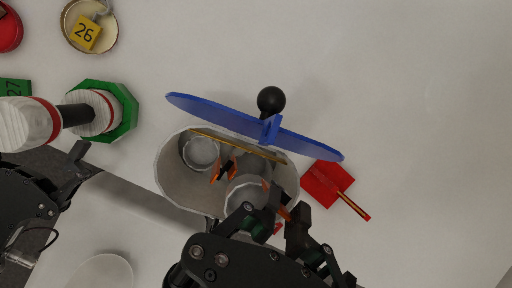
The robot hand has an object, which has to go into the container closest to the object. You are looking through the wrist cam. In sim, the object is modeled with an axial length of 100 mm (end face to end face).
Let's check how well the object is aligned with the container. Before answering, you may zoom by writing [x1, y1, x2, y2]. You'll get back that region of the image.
[160, 108, 340, 288]
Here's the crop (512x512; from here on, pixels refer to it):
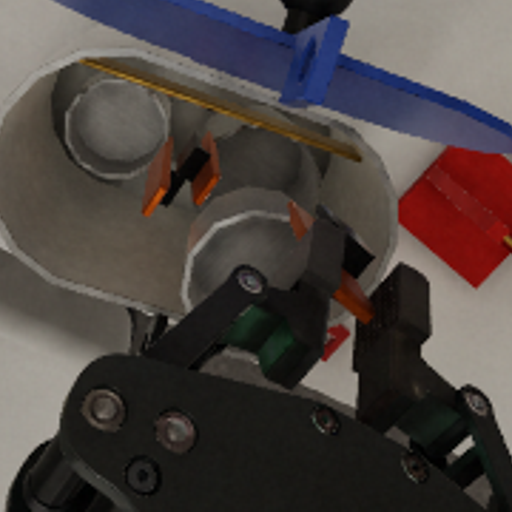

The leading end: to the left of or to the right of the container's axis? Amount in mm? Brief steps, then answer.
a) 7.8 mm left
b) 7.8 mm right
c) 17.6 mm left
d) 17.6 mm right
Leading end at (252, 253), container at (256, 187)
Gap along the axis ≈ 75.8 mm
Pushed straight in, it lands at (238, 185)
Its miss has a component of 17.3 px to the left
Scale that way ≈ 2.22 px/mm
Offset = 17.3 / 2.22 = 7.8 mm
Answer: a

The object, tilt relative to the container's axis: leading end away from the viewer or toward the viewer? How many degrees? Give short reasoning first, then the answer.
Leading end at (252, 253)
50 mm back along its center line: (262, 302)
If it were straight, that would be at (268, 323)
The difference has a component of 20.8 px toward the viewer
At about 3.24 px/mm, that's 20.8 / 3.24 = 6.4 mm
Its rear end leans asin(6.4 / 50) = 7° that way, so its leading end points away from the viewer
Answer: away, 7°

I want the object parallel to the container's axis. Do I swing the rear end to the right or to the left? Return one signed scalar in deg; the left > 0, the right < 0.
0

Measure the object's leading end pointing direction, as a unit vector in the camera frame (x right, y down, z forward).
[-0.08, -0.08, 0.99]

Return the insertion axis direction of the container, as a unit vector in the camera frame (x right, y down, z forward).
[-0.11, -0.20, 0.97]
